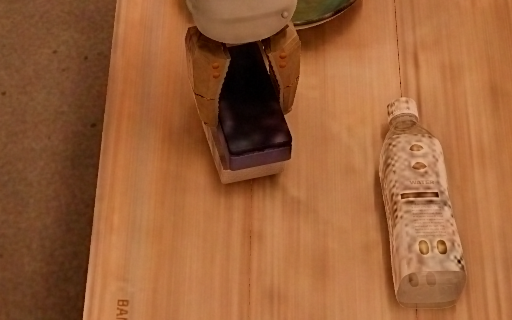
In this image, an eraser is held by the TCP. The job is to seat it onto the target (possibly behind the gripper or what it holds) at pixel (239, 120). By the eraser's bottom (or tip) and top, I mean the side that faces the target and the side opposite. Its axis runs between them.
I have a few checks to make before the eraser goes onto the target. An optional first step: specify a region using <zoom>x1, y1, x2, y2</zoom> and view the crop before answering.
<zoom>170, 40, 340, 210</zoom>
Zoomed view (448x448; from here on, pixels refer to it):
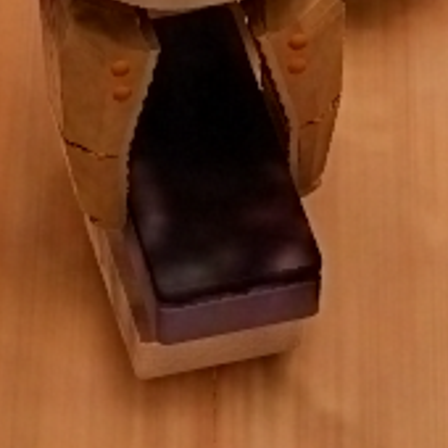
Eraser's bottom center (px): (195, 199)
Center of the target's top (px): (183, 212)
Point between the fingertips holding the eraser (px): (197, 197)
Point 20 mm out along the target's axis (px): (187, 179)
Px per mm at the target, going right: 2.7
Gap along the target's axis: 1.26 cm
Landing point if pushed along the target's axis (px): (193, 220)
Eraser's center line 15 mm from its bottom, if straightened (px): (197, 174)
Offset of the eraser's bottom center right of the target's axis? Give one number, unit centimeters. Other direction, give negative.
0.36
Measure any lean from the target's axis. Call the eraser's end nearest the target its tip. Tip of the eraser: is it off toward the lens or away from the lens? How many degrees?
Toward the lens, 3°
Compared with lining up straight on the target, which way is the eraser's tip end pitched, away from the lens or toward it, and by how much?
Toward the lens, 3°
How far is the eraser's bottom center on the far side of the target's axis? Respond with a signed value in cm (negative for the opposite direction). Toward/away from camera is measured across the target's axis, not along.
-0.31
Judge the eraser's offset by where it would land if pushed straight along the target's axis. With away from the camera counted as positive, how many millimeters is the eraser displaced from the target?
-3.1 mm
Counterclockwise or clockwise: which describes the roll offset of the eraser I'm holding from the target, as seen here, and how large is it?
Clockwise, 2°.
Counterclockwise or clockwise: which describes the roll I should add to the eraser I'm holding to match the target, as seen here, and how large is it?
Counterclockwise, 2°.
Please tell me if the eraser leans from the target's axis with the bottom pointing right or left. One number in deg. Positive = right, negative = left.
3
